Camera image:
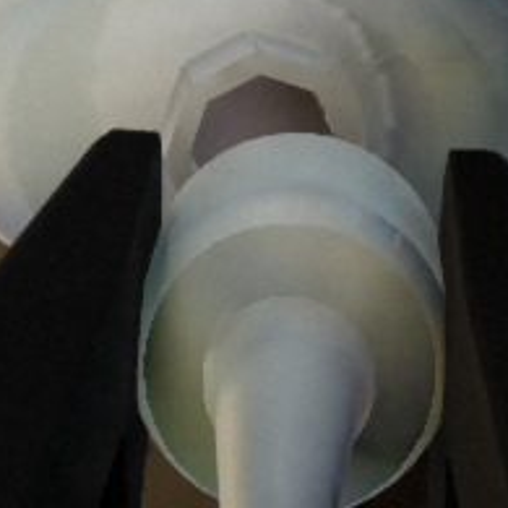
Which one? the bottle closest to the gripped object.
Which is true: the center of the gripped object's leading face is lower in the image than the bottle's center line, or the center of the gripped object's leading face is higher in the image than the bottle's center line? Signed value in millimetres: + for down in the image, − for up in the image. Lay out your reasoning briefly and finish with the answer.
Leading end at (297, 282), bottle at (265, 152)
Gap along the axis ≈ 13.7 mm
Pushed straight on, it lands at (271, 219)
Its miss has a component of 67.5 px down in the image
Scale that way ≈ 16.63 px/mm
Offset = 67.5 / 16.63 = 4.1 mm
Final answer: 4.1

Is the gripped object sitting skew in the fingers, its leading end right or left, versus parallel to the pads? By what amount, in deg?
0°

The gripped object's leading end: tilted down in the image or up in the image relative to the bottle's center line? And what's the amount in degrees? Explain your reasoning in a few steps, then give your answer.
Leading end at (297, 282)
20 mm back along its center line: (283, 449)
If it were straight, that would be at (349, 408)
The difference has a component of 39.9 px down in the image
At about 23.14 px/mm, that's 39.9 / 23.14 = 1.7 mm
Its rear end leans asin(1.7 / 20) = 5° that way, so its leading end points up in the image
Final answer: 5° up

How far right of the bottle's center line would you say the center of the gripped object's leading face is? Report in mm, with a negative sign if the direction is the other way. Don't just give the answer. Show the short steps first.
Leading end at (297, 282), bottle at (265, 152)
Gap along the axis ≈ 13.7 mm
Pushed straight on, it lands at (271, 219)
Its miss has a component of 5.7 px right
Scale that way ≈ 16.08 px/mm
Offset = 5.7 / 16.08 = 0.4 mm
Final answer: 0.4

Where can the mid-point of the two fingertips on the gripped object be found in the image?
(300, 228)

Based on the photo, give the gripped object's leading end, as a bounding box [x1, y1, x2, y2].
[149, 133, 445, 431]

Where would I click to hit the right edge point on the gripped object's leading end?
(446, 285)

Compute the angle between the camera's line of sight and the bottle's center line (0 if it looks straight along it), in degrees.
13

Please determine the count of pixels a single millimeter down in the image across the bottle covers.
16.6
